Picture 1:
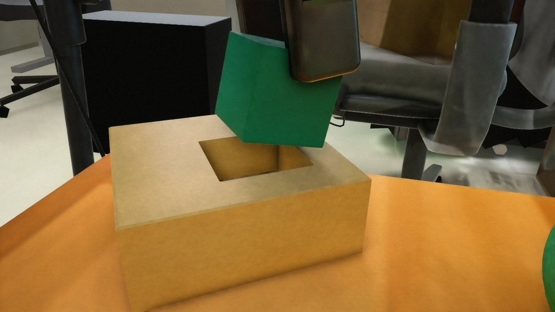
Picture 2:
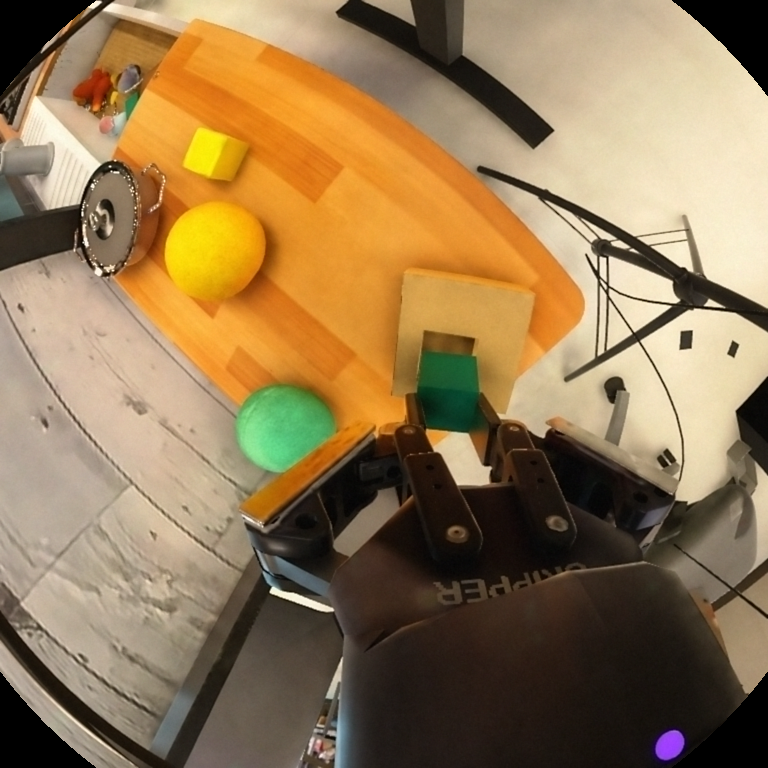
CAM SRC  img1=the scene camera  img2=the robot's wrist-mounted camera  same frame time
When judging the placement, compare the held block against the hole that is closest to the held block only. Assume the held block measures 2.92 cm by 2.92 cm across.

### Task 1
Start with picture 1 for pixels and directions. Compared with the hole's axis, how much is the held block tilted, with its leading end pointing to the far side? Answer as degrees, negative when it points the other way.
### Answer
-6
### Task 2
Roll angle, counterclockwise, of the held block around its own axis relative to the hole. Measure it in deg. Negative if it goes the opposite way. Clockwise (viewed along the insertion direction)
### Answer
3
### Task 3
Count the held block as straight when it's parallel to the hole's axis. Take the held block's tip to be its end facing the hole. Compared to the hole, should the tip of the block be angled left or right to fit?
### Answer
Right.
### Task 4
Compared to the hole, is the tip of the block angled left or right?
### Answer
Left.
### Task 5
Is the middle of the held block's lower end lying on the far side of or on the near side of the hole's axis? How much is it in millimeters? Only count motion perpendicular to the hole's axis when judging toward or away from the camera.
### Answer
far side, 2.5 mm
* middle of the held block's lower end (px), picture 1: (266, 130)
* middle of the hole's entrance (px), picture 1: (252, 152)
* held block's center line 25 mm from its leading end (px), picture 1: (283, 58)
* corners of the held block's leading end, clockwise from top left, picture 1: (213, 113), (285, 121), (323, 148), (242, 143)
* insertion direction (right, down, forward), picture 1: [-0.01, 0.90, 0.44]
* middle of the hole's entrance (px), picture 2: (446, 360)
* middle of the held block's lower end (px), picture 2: (446, 374)
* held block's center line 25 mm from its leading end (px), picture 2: (445, 405)
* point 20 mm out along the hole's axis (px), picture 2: (446, 374)
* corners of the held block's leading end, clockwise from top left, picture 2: (422, 349), (476, 355), (468, 396), (418, 391)
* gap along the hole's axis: 7.2 mm
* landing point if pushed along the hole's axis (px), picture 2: (446, 369)
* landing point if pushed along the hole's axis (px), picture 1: (266, 149)
